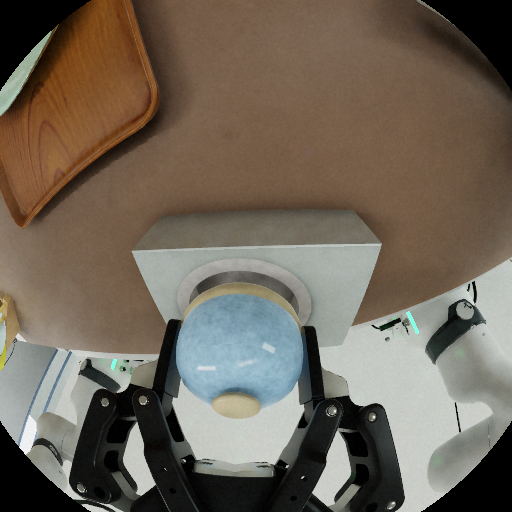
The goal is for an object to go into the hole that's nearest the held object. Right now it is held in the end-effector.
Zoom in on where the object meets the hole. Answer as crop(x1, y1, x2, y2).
crop(120, 230, 370, 480)
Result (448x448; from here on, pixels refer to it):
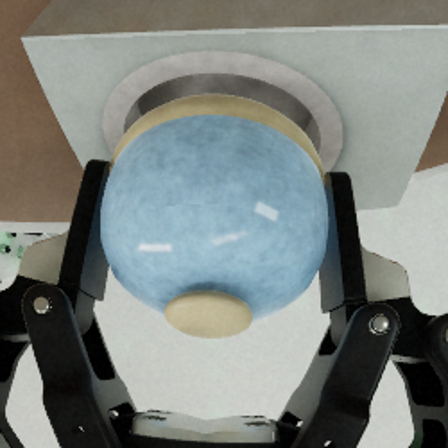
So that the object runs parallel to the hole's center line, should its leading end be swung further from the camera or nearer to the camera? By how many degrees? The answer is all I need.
15° nearer
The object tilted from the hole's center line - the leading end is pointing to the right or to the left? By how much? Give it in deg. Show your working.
Leading end at [217, 180]
50 mm back along its center line: [208, 320]
If it were straight, that would be at [204, 338]
The difference has a component of 2.0 px to the right
At about 4.38 px/mm, that's 2.0 / 4.38 = 0.5 mm
Its back end leans asin(0.5 / 50) = 1° that way, so its leading end points to the left
Answer: 1° left
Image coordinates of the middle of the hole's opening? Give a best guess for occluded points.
[221, 149]
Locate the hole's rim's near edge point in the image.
[227, 73]
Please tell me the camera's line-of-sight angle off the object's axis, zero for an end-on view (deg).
40
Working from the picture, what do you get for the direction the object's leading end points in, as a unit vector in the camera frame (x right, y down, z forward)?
[-0.01, -0.34, 0.94]
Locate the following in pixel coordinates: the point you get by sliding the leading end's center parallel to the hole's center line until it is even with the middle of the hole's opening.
[219, 149]
